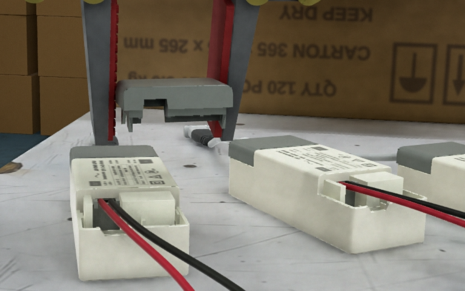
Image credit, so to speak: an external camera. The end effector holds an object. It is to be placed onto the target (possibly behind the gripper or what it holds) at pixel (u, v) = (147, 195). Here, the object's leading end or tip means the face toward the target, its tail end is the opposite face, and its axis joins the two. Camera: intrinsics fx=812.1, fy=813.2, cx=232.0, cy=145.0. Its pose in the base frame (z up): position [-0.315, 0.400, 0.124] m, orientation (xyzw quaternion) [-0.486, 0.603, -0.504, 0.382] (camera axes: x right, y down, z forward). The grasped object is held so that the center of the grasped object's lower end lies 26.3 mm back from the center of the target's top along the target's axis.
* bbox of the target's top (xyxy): [118, 190, 175, 201]
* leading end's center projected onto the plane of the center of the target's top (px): (171, 195)

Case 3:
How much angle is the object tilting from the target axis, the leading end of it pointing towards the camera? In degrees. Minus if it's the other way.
+1

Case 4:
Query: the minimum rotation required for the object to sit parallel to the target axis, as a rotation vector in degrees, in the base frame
[1, -1, 0]

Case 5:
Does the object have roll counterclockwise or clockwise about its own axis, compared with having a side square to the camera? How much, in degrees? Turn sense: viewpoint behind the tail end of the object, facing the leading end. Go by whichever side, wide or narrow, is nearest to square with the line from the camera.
counterclockwise, 11°

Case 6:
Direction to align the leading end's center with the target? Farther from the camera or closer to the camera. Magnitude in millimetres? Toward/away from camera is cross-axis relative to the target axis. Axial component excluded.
closer, 1.5 mm

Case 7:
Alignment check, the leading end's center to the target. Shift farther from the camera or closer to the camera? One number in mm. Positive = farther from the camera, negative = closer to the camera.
-1.5
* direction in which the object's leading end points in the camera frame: [-0.01, 0.98, 0.19]
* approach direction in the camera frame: [-0.03, 0.98, 0.20]
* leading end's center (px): (172, 127)

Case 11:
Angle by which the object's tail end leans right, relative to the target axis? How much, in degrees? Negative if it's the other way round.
-1

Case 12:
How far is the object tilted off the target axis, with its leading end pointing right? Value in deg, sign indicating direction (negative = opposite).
+1

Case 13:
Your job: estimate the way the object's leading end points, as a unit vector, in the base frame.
[-0.02, -0.02, -1.00]
